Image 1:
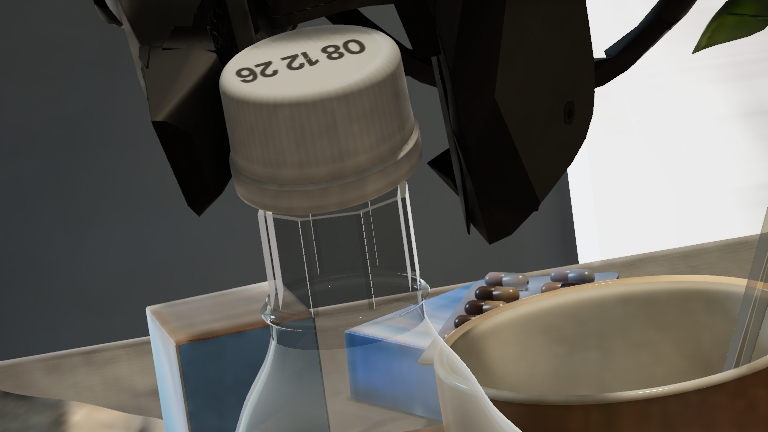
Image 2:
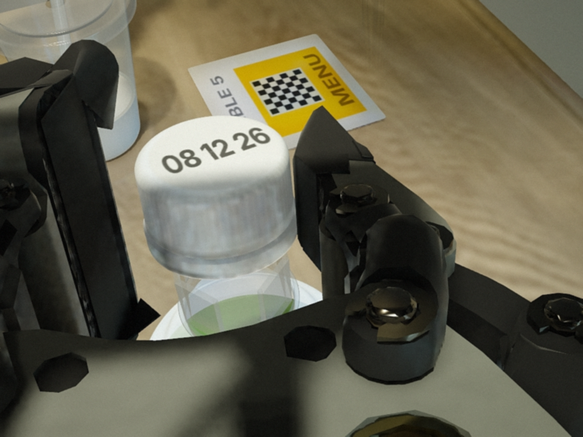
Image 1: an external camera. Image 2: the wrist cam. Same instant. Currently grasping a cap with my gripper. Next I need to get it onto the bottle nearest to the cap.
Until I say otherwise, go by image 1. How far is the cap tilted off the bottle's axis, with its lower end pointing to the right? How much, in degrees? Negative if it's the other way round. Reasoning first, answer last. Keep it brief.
Lower end at (329, 172)
20 mm back along its center line: (308, 64)
If it were straight, that would be at (312, 56)
The difference has a component of 5.1 px to the left
At about 6.06 px/mm, that's 5.1 / 6.06 = 0.8 mm
Its rear end leans asin(0.8 / 20) = 2° that way, so its lower end points to the right
So: 2
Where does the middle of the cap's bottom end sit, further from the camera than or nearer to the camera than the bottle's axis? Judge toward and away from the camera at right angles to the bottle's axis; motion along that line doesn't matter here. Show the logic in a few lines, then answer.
Image 1: lower end at (329, 172), bottle at (332, 197)
Image 2: lower end at (223, 233), bottle at (228, 252)
Let g be the gap along the axis, d the offset away from image 1's camera, and s the offset to the right in image 1
s ≈ 0.0 mm
In image 1 it looks 4.2 mm out along the axis: 0.97 g + 0.25 d = 4.2
In image 2 it looks 4.2 mm out along the axis: 0.61 g - 0.79 d - 0.08 s = 4.2
Solving: g = 4.8 mm, d = -1.6 mm
So: Nearer
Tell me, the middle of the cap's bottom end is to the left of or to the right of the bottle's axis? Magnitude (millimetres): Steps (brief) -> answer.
Lower end at (329, 172), bottle at (332, 197)
Gap along the axis ≈ 4.8 mm
Pushed straight on, it lands at (333, 200)
Its miss has a component of 0.1 px to the right
Scale that way ≈ 5.95 px/mm
Offset = 0.1 / 5.95 = 0.0 mm
So: 0.0 mm
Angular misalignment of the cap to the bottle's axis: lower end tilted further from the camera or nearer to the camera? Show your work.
If it were straight, the cap would be seen about 76° from end-on
It's seen about 65° from end-on
Its rear end leans 76 - 65 = 11° nearer to the camera, so its lower end points further from the camera
So: Further
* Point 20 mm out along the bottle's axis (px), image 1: (316, 82)
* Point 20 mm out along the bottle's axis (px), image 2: (216, 191)
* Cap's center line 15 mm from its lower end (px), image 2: (215, 176)
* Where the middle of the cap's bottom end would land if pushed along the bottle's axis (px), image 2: (226, 246)
